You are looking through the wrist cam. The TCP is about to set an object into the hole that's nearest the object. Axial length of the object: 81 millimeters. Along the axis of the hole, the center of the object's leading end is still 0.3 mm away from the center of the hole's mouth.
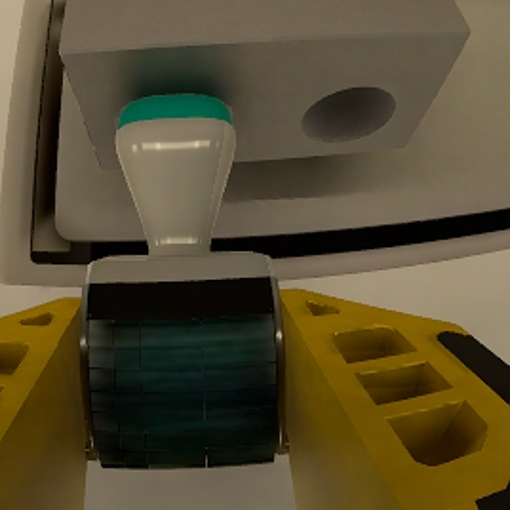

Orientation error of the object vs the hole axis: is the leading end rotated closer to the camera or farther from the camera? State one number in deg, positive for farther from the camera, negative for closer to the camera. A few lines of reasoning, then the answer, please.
If it were straight, the object would be seen about 55° from end-on
It's seen about 59° from end-on
Its rear end leans 59 - 55 = 4° farther from the camera, so its leading end points closer to the camera
=> -4
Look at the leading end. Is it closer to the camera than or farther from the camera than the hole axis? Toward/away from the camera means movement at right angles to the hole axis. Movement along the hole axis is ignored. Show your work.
Leading end at (174, 110), hole at (174, 128)
Gap along the axis ≈ 0.3 mm
Pushed straight in, it lands at (174, 109)
Its miss has a component of 18.7 px closer to the camera
Scale that way ≈ 2.24 px/mm
Offset = 18.7 / 2.24 = 8.3 mm
=> Closer
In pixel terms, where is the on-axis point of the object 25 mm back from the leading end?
(178, 208)
